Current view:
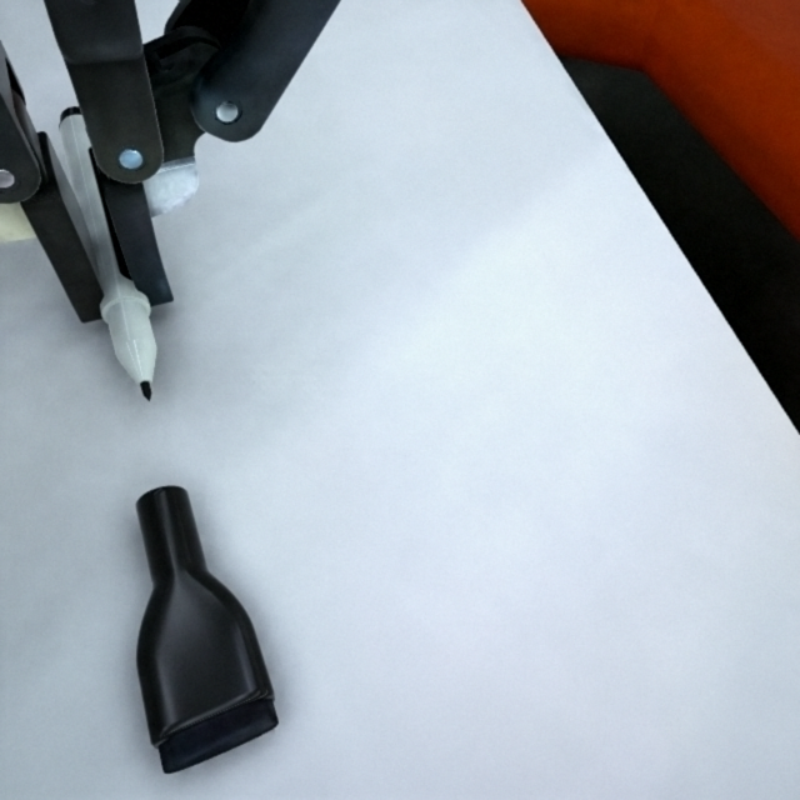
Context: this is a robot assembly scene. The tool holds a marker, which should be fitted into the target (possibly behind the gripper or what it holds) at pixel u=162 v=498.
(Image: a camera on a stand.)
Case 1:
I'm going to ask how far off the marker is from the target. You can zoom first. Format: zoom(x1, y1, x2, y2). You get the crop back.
zoom(50, 350, 330, 630)
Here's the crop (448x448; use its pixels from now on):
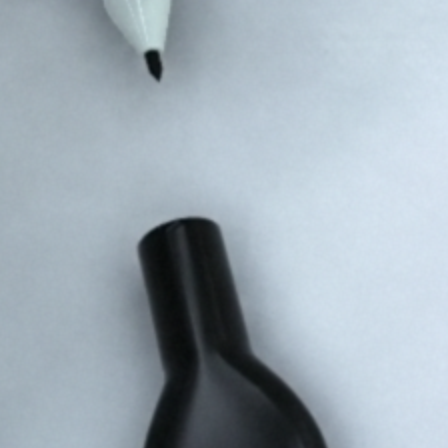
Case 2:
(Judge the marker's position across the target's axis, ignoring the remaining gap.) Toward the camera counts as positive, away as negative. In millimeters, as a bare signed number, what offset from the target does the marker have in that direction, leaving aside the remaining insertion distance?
3.2
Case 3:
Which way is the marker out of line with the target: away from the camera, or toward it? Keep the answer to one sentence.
It is out of line toward the camera.
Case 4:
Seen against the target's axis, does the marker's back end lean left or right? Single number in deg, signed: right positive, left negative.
0
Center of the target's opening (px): (179, 238)
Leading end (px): (159, 83)
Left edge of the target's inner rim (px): (142, 248)
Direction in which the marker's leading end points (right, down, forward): [0.39, 0.80, -0.46]
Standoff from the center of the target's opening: 21.9 mm
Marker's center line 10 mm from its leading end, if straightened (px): (145, 27)
